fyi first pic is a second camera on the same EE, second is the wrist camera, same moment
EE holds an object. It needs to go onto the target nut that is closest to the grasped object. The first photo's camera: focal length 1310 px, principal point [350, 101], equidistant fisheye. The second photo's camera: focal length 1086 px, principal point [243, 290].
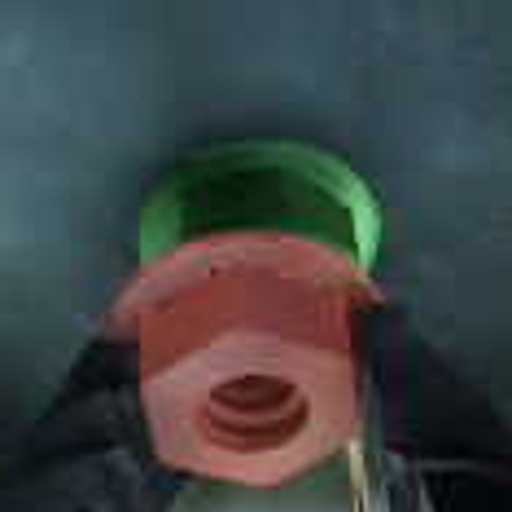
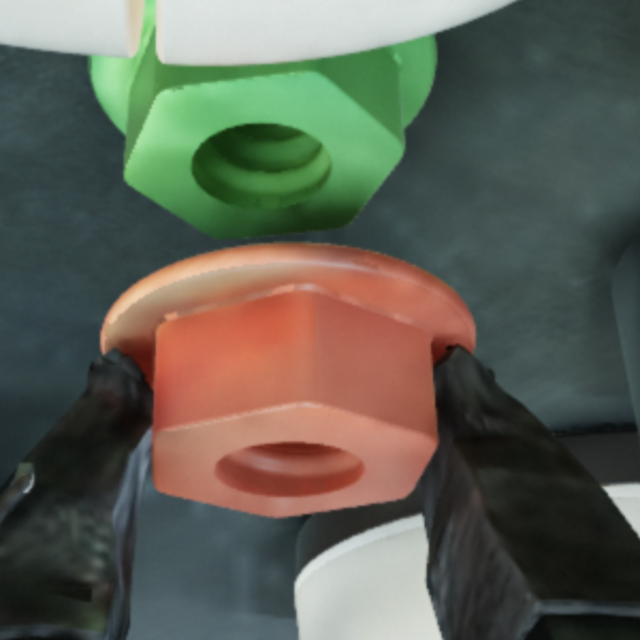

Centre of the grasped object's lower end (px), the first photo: [244, 333]
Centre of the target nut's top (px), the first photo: [266, 295]
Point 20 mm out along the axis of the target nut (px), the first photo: [280, 409]
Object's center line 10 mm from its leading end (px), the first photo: [250, 394]
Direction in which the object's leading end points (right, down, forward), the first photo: [-0.13, -0.57, 0.81]
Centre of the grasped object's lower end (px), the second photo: [287, 337]
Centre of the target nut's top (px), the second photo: [261, 169]
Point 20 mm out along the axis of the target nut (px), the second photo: [261, 359]
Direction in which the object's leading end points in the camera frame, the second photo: [0.00, -0.86, 0.51]
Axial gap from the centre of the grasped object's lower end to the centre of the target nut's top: 13.7 mm
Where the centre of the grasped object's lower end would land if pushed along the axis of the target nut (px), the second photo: [285, 216]
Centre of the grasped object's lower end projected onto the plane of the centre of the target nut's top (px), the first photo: [236, 256]
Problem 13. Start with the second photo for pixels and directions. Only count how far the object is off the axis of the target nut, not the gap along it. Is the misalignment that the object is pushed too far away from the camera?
Yes
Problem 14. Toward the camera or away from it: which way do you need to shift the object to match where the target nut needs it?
Toward
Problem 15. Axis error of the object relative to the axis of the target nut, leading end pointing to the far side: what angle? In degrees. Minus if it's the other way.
-1
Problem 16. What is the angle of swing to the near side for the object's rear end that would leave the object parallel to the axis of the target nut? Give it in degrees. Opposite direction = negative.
+1
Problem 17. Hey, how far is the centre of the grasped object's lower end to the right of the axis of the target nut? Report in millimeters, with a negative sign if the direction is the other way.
+2.3
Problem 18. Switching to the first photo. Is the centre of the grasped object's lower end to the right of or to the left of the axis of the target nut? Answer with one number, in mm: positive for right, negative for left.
-3.2
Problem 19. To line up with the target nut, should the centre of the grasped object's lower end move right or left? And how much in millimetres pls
Right, 3.2 mm
